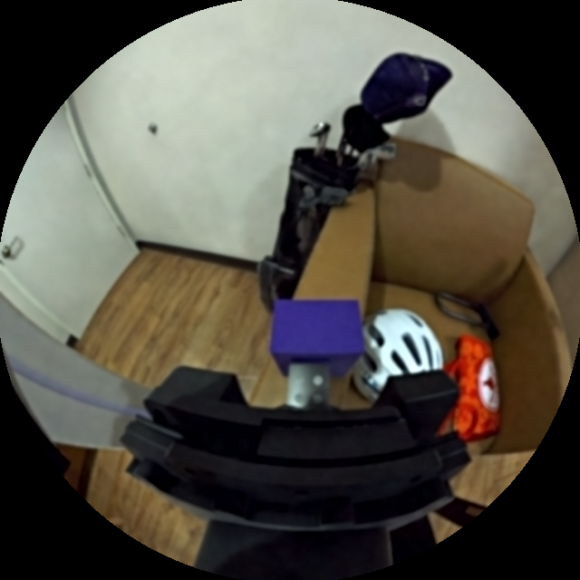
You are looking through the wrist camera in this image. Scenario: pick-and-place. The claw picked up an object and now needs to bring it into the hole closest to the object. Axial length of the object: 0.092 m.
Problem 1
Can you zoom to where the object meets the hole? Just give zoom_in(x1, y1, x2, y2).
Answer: zoom_in(260, 330, 360, 430)
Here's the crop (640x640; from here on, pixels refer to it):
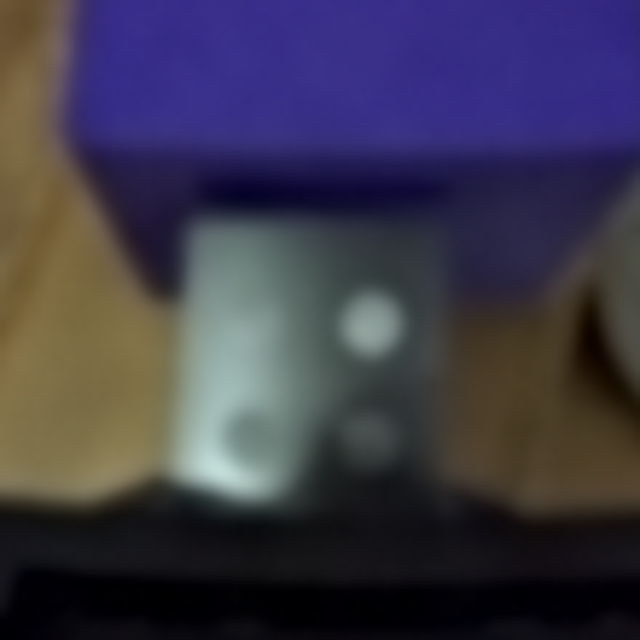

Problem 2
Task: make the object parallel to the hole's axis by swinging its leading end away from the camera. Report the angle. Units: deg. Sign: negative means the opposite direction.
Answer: 0

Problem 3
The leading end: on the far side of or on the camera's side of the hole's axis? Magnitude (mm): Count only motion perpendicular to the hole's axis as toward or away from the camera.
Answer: Can't tell exactly from this view: somewhere between 4.0 mm to the camera's side and 8.0 mm to the far side. I'd look again from closer, or from another side.

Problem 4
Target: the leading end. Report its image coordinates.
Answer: [316, 224]

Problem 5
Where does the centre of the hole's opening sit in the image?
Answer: [323, 190]

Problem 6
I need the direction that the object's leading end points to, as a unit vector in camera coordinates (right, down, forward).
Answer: [0.06, -0.80, 0.59]

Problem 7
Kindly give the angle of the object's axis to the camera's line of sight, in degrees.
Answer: 75

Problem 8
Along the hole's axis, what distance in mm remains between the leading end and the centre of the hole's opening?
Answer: 3.5 mm

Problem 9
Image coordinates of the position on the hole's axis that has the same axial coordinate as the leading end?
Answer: [323, 216]

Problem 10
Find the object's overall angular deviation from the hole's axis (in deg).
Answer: 0
